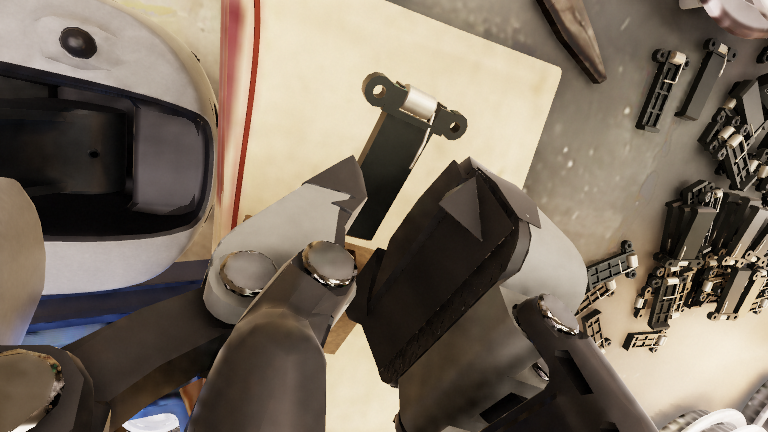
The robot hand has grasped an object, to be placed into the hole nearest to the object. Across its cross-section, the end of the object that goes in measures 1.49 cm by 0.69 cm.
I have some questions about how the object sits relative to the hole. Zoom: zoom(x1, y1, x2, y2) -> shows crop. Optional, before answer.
zoom(260, 80, 480, 300)
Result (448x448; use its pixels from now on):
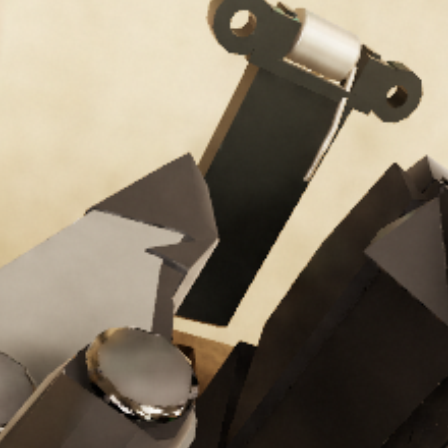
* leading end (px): (176, 311)
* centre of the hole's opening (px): (149, 354)
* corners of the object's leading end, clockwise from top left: (129, 287), (213, 308), (222, 334), (135, 314)
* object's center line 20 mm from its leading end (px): (232, 206)
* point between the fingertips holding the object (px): (220, 236)
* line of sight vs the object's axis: 59°
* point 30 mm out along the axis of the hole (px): (230, 213)
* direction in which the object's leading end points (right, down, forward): [-0.45, 0.78, 0.43]
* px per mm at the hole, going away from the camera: 3.9
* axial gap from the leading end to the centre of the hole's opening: 10 mm
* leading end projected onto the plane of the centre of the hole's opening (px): (151, 354)
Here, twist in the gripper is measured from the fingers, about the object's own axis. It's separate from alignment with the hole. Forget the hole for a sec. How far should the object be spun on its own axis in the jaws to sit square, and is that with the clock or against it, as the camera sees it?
10 degrees with the clock
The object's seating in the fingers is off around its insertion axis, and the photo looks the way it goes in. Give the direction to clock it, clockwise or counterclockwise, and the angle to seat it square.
clockwise, 10°
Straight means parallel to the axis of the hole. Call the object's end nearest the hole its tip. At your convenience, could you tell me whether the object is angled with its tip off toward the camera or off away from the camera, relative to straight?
Toward
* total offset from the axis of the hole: 0 mm
